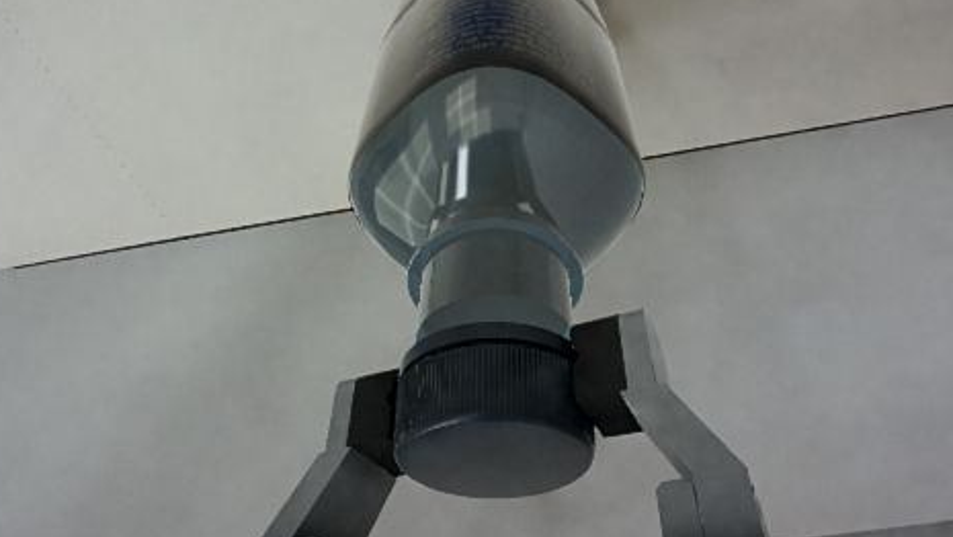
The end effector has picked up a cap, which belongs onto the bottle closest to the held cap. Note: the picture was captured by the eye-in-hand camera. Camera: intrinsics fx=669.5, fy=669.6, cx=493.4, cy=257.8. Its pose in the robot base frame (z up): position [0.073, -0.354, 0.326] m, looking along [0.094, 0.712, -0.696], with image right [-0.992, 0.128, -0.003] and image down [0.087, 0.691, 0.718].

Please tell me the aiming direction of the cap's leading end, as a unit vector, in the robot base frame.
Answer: [-0.01, -0.07, -1.00]

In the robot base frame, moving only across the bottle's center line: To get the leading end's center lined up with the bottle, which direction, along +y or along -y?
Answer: -y

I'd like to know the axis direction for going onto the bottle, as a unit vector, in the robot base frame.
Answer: [0.00, 0.00, -1.00]

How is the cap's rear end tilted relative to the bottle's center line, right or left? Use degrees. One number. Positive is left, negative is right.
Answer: 0

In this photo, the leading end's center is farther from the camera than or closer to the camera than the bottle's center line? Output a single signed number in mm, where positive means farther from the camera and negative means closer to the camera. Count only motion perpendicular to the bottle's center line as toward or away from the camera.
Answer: 5.1

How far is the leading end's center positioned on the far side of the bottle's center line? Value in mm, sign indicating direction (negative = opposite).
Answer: 5.1

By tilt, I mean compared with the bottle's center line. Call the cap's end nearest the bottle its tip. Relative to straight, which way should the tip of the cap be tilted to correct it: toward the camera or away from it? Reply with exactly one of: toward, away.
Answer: away

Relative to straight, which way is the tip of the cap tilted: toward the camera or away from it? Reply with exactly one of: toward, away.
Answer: toward

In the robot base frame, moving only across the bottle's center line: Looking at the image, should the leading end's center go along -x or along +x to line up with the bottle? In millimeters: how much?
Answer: -x, 0.7 mm

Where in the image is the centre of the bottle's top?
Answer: [495, 346]

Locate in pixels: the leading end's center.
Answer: [494, 375]

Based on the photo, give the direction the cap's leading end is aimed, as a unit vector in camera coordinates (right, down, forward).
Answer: [0.00, -0.77, 0.64]

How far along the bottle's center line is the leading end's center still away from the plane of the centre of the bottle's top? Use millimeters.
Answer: 3.5 mm

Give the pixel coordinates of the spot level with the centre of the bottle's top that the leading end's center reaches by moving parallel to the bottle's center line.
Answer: [494, 361]

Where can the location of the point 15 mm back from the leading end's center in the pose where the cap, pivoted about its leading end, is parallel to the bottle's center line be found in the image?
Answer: [494, 441]
